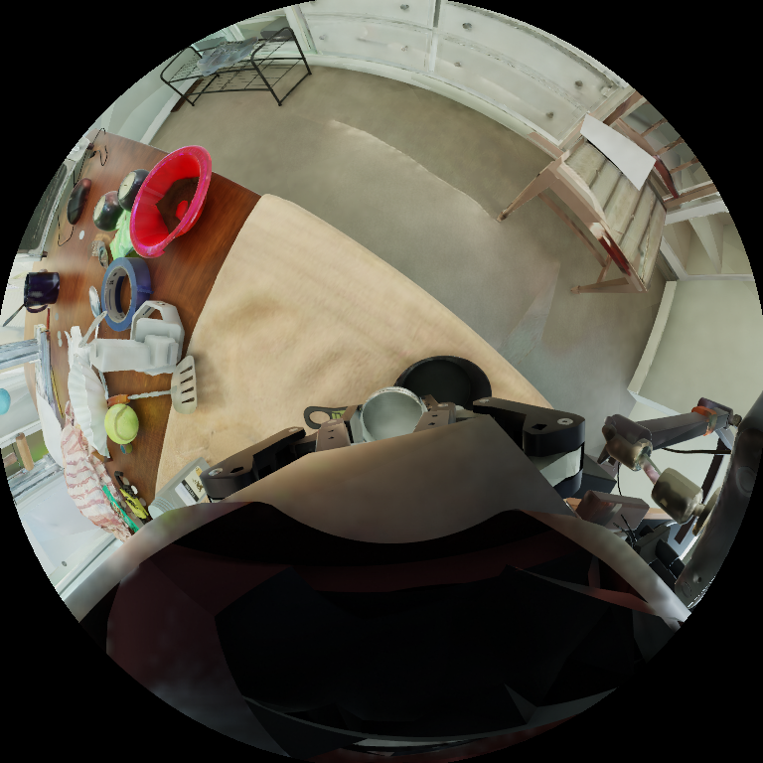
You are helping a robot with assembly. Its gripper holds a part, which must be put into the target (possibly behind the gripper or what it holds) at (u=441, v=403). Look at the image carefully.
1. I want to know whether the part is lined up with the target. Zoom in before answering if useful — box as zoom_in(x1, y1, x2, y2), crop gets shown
zoom_in(250, 230, 600, 580)
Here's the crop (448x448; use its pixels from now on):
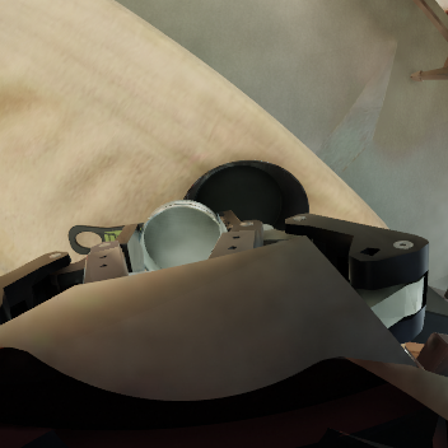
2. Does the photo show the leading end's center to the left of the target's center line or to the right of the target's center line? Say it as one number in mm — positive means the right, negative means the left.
-37.0
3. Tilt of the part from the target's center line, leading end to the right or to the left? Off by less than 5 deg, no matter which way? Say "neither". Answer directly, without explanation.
neither
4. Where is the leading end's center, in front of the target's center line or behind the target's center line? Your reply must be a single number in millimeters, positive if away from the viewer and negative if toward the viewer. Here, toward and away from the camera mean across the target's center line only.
-18.0
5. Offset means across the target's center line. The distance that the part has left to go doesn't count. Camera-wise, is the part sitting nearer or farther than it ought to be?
nearer
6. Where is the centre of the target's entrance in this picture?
(244, 221)
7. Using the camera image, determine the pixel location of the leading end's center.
(183, 238)
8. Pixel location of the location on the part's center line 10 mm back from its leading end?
(183, 246)
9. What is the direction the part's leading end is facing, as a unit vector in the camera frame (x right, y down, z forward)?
[0.06, -0.25, 0.97]
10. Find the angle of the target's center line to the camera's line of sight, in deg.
20 deg
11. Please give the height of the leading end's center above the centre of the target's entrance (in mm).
52.7 mm
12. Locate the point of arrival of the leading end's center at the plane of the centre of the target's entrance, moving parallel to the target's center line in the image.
(184, 210)
